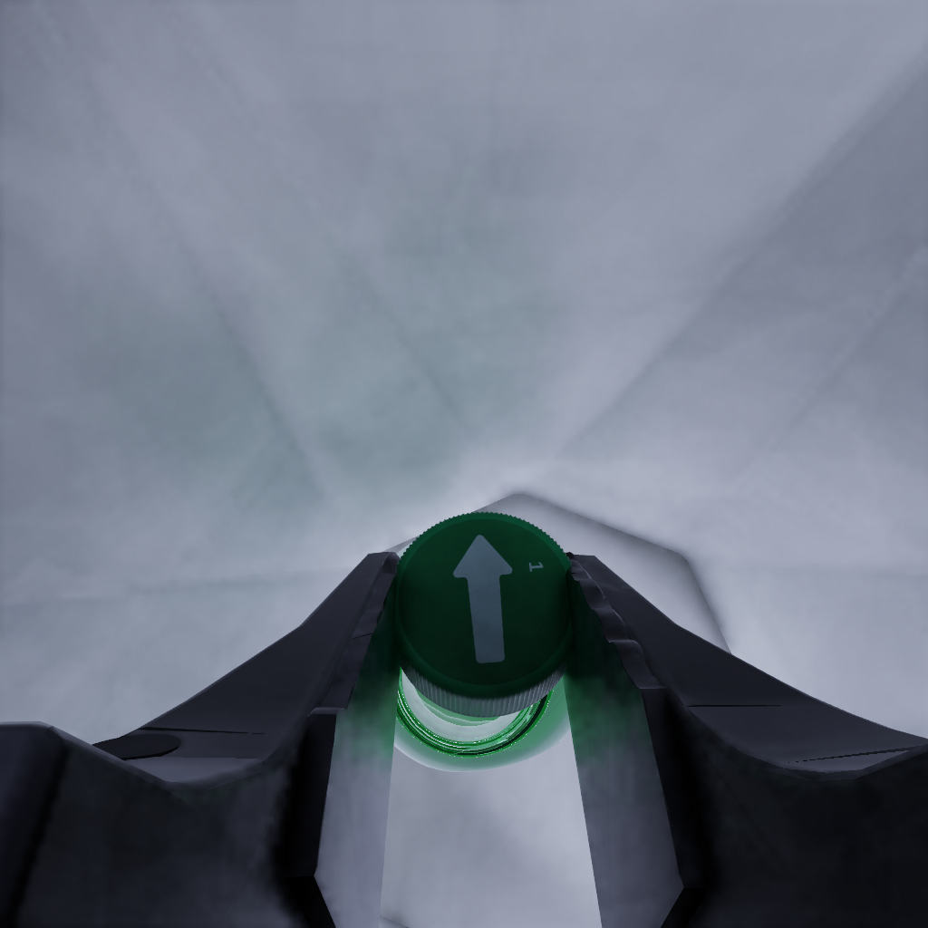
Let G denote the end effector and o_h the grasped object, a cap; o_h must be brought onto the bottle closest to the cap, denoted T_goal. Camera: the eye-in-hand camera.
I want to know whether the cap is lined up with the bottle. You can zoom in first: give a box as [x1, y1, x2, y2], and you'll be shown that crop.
[280, 350, 700, 770]
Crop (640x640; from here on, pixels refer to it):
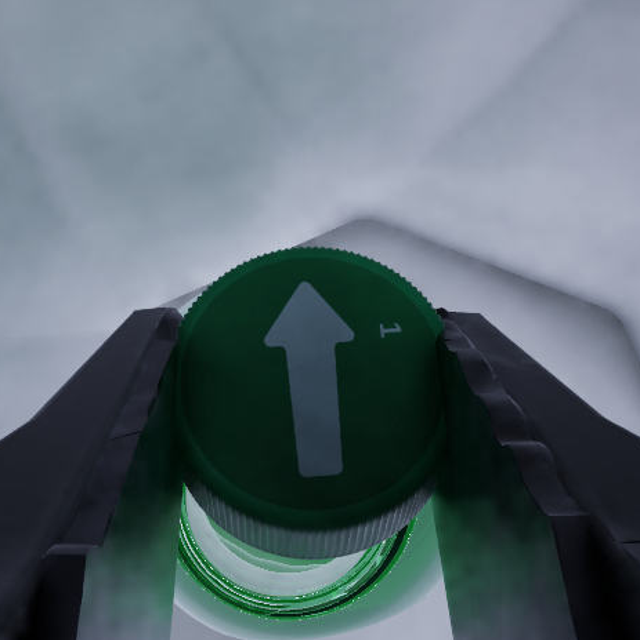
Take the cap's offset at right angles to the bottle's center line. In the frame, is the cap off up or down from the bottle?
up
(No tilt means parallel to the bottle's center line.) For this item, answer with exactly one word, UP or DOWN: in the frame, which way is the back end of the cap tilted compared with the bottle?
UP
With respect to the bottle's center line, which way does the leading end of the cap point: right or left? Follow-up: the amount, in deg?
1.8° left
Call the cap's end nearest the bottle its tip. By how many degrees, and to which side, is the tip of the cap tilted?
1.8° to the left
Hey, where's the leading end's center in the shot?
(310, 417)
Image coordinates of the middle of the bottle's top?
(283, 496)
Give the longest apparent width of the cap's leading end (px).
283
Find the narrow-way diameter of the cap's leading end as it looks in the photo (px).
271
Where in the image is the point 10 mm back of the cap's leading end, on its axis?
(312, 386)
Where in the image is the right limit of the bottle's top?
(395, 496)
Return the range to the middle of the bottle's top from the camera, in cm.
15.5 cm
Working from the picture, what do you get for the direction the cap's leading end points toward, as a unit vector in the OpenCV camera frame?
[0.00, 0.47, 0.88]
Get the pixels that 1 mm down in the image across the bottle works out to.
9.2
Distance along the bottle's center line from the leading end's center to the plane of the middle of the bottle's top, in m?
Hard to tell when looking along the axis: roughly 0.0000 to 0.0150 m. A look from the side would help.
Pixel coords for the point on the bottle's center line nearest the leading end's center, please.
(280, 504)
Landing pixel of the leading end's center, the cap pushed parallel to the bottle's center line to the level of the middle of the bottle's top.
(311, 414)
